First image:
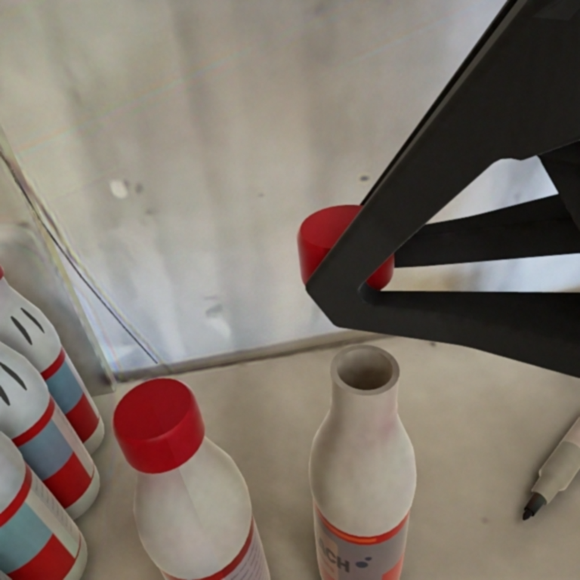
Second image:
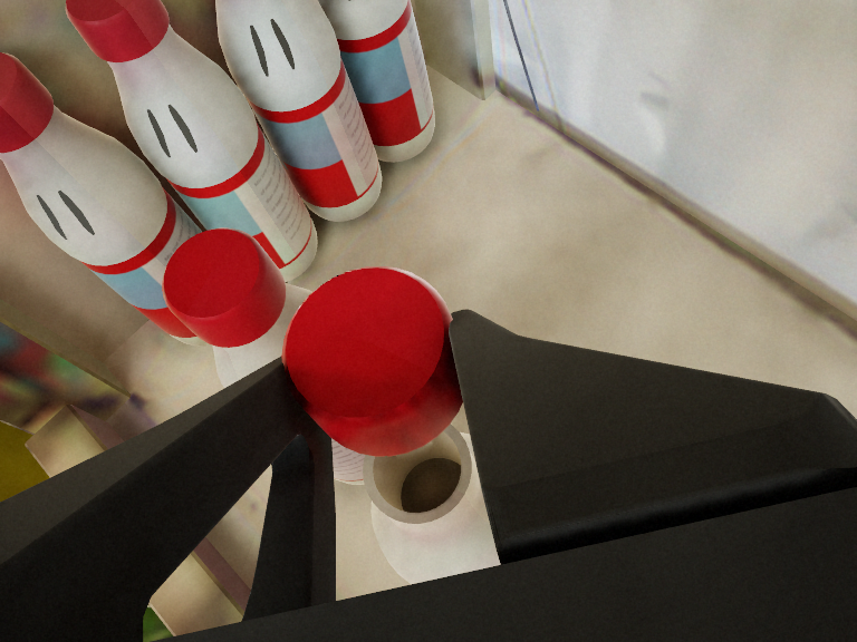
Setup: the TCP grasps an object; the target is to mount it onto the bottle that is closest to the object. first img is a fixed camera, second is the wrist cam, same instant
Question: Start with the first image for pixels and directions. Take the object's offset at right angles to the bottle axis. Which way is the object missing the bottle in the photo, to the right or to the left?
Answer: It's missing it to the left.
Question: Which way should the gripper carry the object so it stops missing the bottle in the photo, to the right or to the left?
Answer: It should carry it to the right.
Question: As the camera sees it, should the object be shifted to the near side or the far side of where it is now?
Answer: the near side
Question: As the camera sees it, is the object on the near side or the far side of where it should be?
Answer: the far side
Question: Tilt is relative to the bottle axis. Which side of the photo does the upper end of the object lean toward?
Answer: The left.
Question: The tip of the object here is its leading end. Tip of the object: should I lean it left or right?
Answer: Left.
